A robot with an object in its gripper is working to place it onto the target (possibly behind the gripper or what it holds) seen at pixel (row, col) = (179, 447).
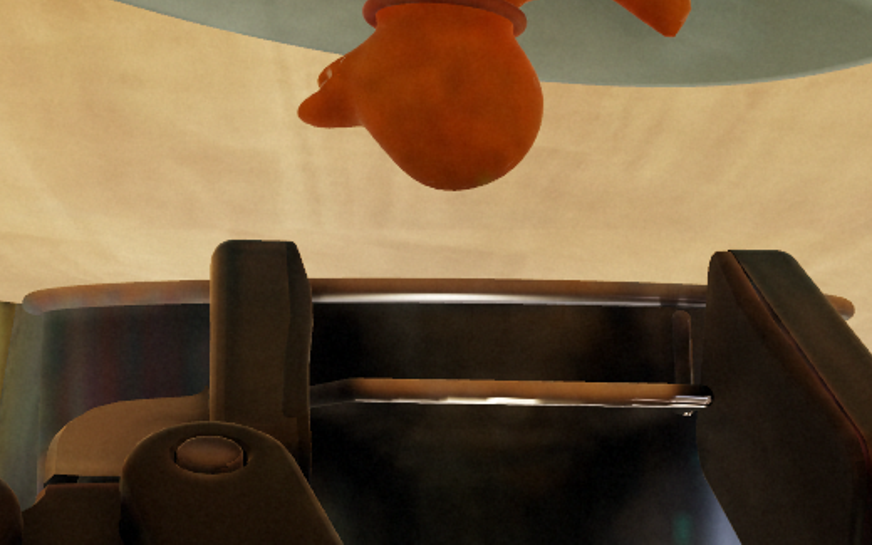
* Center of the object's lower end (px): [427, 299]

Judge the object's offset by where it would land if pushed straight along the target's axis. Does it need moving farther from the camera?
Yes.

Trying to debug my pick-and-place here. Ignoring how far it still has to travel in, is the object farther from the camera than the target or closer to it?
Closer

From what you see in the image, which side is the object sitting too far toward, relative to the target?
The left

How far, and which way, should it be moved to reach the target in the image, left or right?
1 mm right
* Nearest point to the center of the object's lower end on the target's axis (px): [435, 318]
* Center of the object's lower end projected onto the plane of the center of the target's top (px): [439, 150]
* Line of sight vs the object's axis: 87°
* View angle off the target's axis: 78°

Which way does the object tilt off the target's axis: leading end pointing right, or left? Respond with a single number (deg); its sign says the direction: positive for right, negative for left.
-6

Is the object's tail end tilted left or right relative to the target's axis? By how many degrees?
6° right

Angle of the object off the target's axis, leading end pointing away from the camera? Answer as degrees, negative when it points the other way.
-6

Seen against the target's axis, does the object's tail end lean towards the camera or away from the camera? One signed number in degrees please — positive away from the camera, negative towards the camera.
6
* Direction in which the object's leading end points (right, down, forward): [0.01, -0.96, 0.28]
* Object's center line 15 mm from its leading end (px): [430, 431]
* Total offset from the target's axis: 16 mm
